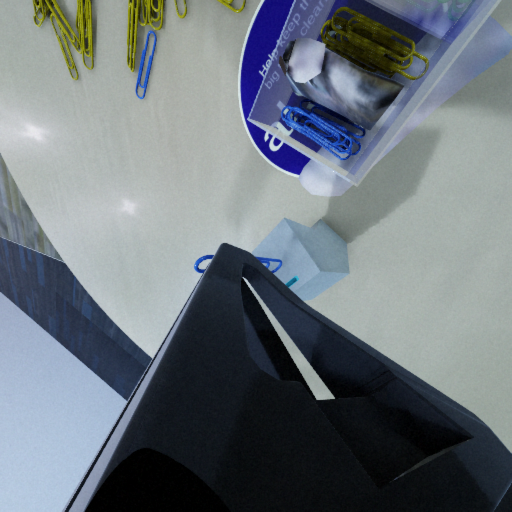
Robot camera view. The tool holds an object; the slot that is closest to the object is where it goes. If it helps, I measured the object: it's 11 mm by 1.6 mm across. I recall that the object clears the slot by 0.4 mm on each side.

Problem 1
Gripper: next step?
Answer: Twist the object 7° clockwise, as seen from its back end. Move the object 9 mm down in the image and 4 mm towards the camera. Then push it straight in.
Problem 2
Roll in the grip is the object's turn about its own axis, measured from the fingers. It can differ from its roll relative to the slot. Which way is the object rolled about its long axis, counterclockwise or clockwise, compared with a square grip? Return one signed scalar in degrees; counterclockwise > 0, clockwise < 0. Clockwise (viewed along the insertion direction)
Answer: -1
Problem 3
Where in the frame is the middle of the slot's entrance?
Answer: (288,284)
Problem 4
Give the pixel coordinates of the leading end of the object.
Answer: (279,267)
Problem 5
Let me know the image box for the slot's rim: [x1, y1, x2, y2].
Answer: [281, 277, 296, 291]
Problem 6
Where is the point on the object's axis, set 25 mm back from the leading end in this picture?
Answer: (246,265)
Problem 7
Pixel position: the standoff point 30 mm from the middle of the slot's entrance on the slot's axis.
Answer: (248,285)
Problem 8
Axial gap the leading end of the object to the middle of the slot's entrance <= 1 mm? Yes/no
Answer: no
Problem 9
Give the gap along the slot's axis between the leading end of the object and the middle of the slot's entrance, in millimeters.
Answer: 3 mm
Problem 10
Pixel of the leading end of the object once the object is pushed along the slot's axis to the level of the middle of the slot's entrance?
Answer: (282,267)
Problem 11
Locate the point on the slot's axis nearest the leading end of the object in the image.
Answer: (285,284)
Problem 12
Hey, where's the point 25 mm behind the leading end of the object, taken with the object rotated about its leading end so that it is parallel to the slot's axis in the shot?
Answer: (246,264)
